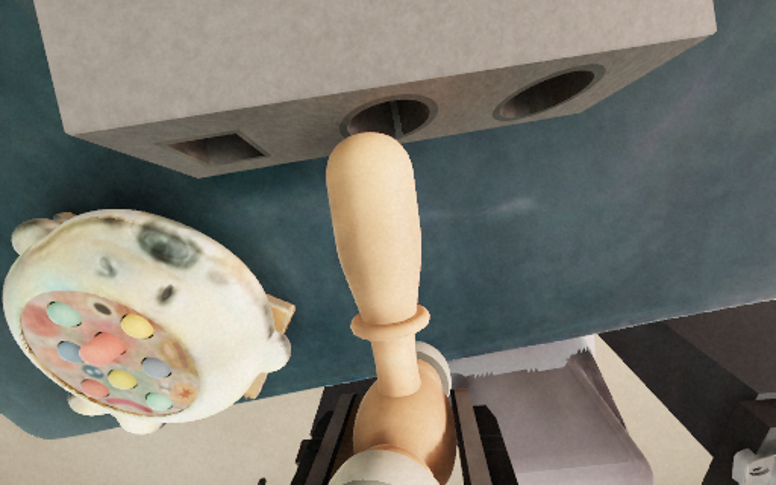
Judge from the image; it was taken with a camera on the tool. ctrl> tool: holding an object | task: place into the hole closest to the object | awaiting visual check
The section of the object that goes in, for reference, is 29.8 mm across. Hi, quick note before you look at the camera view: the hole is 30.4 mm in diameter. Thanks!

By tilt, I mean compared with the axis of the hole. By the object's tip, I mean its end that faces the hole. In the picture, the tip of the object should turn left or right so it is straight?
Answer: left
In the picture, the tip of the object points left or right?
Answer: right
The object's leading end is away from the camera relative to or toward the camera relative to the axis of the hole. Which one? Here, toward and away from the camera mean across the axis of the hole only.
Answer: Toward
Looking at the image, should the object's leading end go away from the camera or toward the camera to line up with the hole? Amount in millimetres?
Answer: 6.6 mm away
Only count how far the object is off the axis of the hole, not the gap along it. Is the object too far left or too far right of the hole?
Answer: left
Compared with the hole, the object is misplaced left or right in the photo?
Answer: Left
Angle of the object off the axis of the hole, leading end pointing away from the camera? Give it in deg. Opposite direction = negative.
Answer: 0
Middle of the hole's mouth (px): (388,123)
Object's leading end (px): (364,137)
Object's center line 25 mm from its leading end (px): (374,209)
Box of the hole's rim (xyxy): [347, 99, 429, 140]
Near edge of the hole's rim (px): (387,101)
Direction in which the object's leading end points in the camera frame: [-0.14, -0.99, -0.04]
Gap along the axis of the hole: 5.8 mm
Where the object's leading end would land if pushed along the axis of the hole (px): (361,120)
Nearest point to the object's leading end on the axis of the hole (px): (391,138)
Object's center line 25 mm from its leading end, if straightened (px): (378,208)
